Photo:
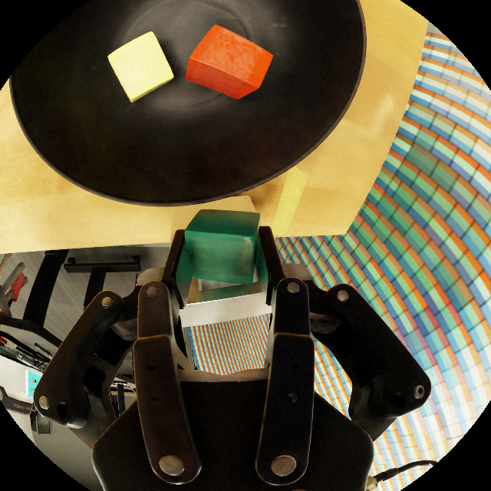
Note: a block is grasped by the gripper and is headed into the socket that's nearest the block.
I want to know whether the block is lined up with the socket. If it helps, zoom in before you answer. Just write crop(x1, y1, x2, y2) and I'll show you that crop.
crop(160, 190, 310, 340)
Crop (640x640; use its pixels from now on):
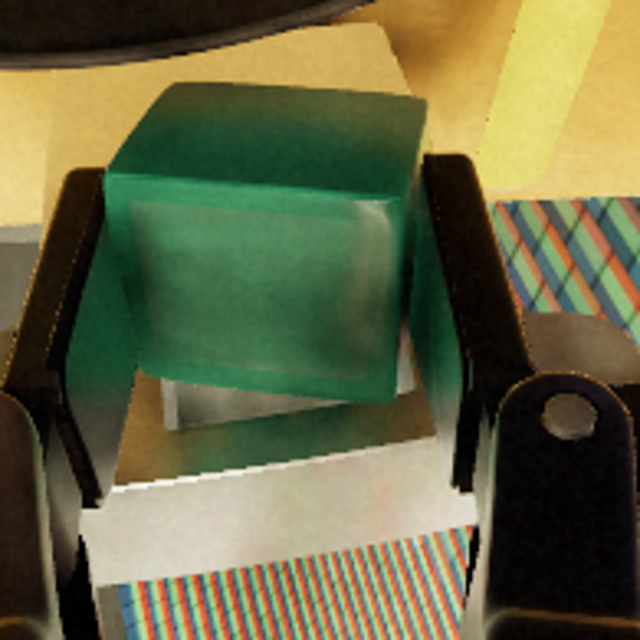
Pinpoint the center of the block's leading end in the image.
(284, 339)
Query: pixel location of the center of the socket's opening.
(283, 339)
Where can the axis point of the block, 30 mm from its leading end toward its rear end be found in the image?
(280, 153)
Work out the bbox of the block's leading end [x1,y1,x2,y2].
[138, 275, 415, 414]
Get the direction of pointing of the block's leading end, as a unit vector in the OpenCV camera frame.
[-0.04, 0.80, 0.60]
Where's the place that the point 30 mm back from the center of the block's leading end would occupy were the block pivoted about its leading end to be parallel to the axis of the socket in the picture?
(277, 181)
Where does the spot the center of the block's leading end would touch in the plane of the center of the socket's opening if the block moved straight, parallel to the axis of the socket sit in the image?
(285, 357)
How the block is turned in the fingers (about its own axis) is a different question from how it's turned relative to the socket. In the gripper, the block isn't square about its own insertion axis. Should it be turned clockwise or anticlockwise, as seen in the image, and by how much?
anticlockwise, 10.1°
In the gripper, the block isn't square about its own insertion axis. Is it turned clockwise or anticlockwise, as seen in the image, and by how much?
clockwise, 10.1°
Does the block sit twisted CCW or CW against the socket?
It sits twisted 18.9° CW.
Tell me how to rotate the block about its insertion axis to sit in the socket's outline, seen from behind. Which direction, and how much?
Counterclockwise, 18.9 degrees
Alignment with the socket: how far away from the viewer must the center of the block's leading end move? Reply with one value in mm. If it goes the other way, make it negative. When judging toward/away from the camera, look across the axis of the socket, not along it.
3
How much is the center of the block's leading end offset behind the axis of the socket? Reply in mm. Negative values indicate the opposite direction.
-3
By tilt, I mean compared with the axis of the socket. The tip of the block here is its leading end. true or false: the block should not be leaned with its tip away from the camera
false
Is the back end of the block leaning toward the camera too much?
No
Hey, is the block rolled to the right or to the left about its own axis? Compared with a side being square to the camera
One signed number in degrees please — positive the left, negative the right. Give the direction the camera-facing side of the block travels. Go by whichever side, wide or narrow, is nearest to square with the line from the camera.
10.9
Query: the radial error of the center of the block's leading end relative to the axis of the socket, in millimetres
3 mm
